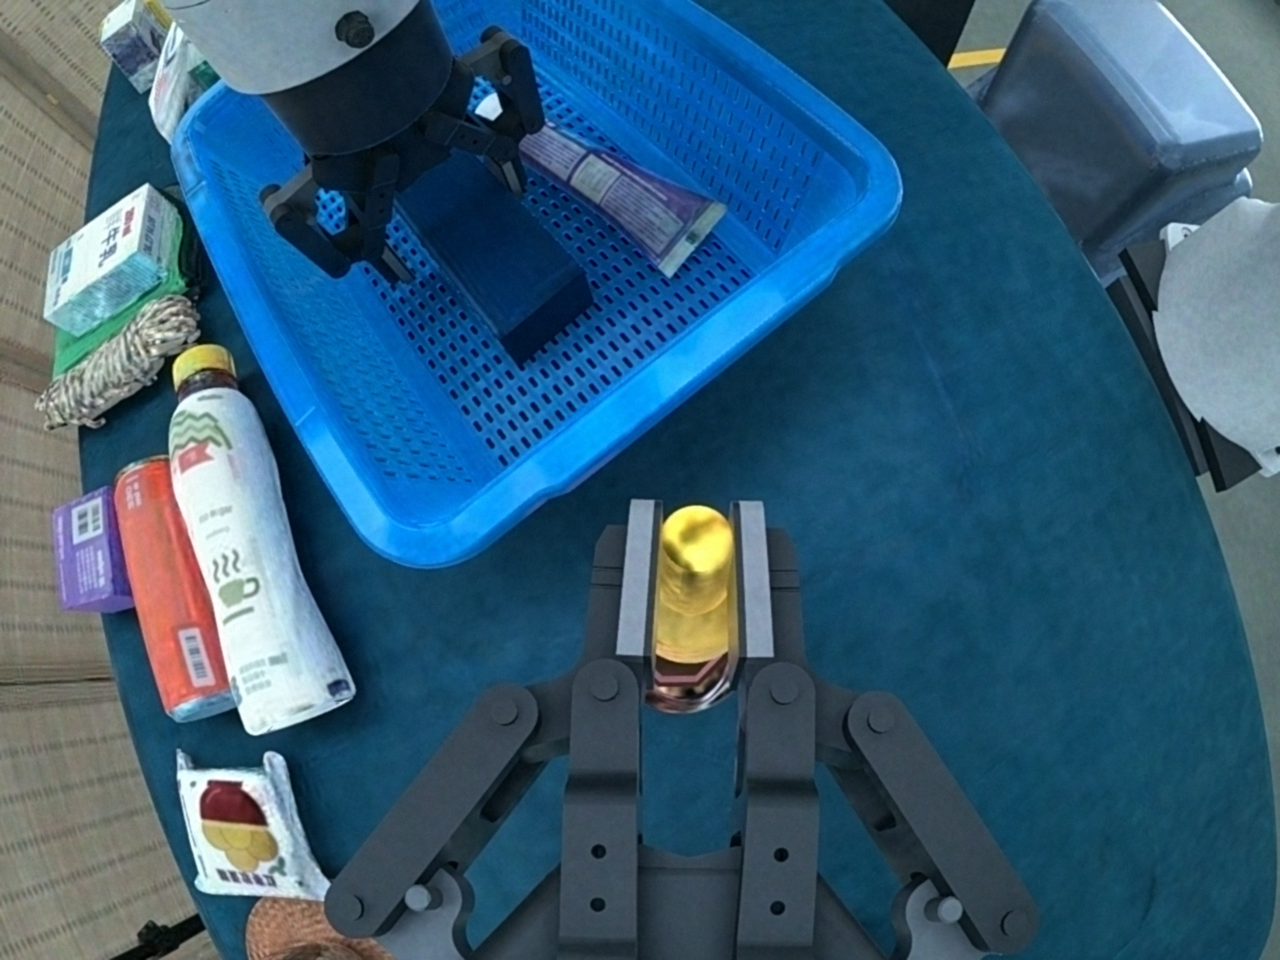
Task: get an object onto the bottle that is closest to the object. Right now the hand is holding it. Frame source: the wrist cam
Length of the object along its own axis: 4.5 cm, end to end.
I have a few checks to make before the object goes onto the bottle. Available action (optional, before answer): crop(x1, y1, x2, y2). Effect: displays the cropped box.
crop(560, 470, 840, 750)
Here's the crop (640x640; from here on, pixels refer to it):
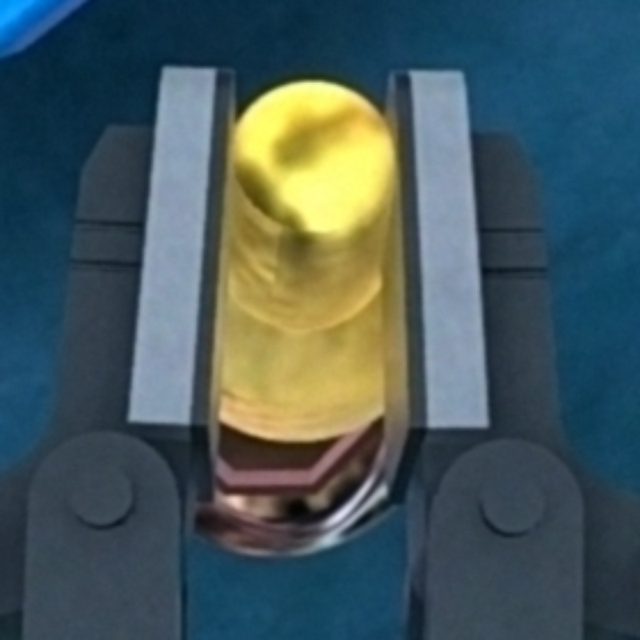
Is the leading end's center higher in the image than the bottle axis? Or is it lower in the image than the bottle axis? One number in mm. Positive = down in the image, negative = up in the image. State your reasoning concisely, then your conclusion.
Leading end at (296, 301), bottle at (268, 388)
Gap along the axis ≈ 5.7 mm
Pushed straight on, it lands at (296, 301)
Its miss has a component of 86.2 px up in the image
Scale that way ≈ 7.95 px/mm
Offset = 86.2 / 7.95 = 10.8 mm
Final answer: -10.8
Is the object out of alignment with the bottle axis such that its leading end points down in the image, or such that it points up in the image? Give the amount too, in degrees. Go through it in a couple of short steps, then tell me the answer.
Leading end at (296, 301)
30 mm back along its center line: (306, 213)
If it were straight, that would be at (297, 302)
The difference has a component of 89.8 px up in the image
At about 9.81 px/mm, that's 89.8 / 9.81 = 9.2 mm
Its tail end leans asin(9.2 / 30) = 18° that way, so its leading end points down in the image
Final answer: down, 18 deg
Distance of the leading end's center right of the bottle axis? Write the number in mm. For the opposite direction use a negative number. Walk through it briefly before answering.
Leading end at (296, 301), bottle at (268, 388)
Gap along the axis ≈ 5.7 mm
Pushed straight on, it lands at (296, 301)
Its miss has a component of 27.5 px right
Scale that way ≈ 8.02 px/mm
Offset = 27.5 / 8.02 = 3.4 mm
Final answer: +3.4
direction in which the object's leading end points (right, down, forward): [0.03, 0.48, 0.88]
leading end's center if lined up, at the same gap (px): (268, 390)
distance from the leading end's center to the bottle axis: 11.4 mm
